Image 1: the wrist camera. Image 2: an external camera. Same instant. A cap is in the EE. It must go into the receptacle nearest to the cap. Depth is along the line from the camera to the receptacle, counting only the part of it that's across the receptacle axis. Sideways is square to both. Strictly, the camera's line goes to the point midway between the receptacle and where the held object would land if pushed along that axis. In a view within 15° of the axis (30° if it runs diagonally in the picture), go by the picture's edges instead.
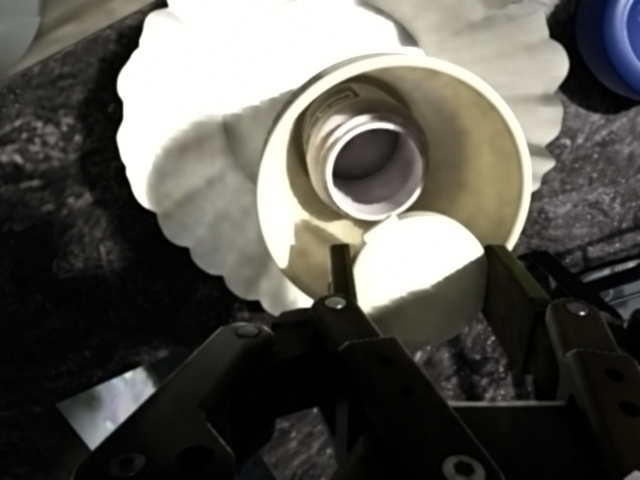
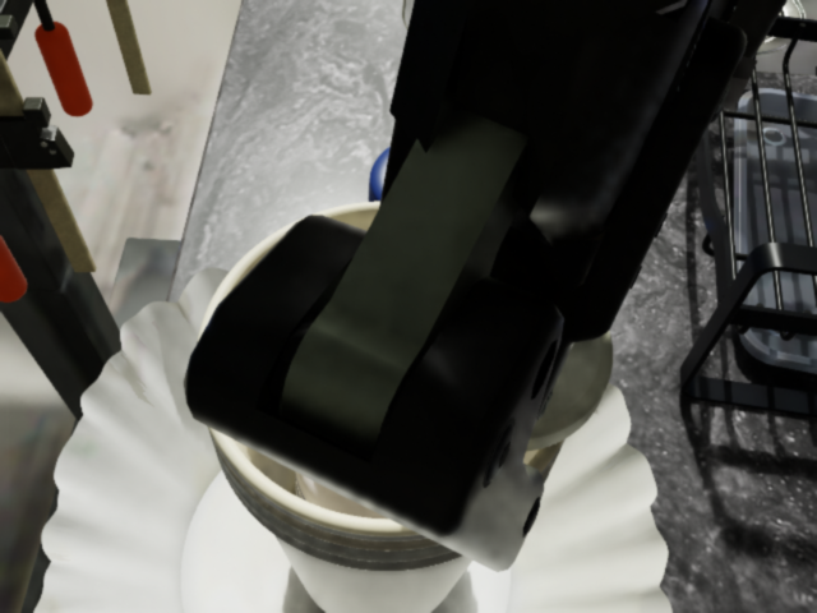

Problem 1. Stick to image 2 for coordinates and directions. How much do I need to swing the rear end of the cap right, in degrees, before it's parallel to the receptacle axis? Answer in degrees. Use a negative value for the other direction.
3

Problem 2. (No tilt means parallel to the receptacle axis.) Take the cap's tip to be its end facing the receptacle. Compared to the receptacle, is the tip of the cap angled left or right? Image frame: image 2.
Right.

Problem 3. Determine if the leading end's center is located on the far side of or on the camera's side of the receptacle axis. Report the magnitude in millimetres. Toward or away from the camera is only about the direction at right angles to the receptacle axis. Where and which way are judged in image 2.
1 mm to the camera's side

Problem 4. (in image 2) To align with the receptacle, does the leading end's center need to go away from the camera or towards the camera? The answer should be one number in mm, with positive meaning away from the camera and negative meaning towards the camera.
1
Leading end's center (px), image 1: (415, 276)
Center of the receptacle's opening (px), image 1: (395, 200)
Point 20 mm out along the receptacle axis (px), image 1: (408, 222)
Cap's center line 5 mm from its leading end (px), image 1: (418, 282)
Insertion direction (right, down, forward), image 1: [-0.05, -0.36, 0.93]
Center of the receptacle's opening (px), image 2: (391, 345)
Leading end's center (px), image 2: (505, 360)
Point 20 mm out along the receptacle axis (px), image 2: (393, 294)
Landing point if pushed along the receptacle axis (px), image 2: (503, 367)
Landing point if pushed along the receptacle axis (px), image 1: (413, 272)

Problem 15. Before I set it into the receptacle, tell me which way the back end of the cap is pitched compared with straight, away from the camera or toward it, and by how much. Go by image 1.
Toward the camera by 3°

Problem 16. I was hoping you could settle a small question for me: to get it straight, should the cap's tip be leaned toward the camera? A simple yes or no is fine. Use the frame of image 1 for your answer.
Yes
